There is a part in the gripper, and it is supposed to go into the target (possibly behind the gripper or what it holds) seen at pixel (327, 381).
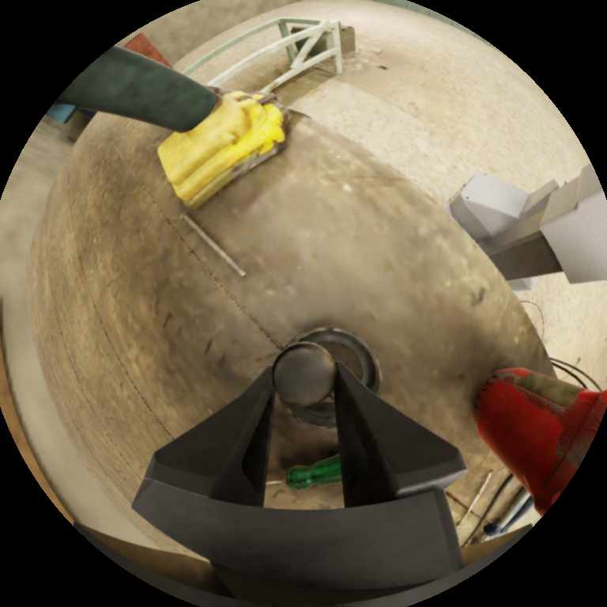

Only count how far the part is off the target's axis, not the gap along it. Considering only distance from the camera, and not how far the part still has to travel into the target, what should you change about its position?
Move it farther from the camera
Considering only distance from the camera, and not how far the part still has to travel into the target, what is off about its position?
It is too close to the camera
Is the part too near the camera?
Yes
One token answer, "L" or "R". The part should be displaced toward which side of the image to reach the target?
R
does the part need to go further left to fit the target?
no
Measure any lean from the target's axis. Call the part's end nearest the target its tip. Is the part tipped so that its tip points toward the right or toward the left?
Its tip points toward the left.
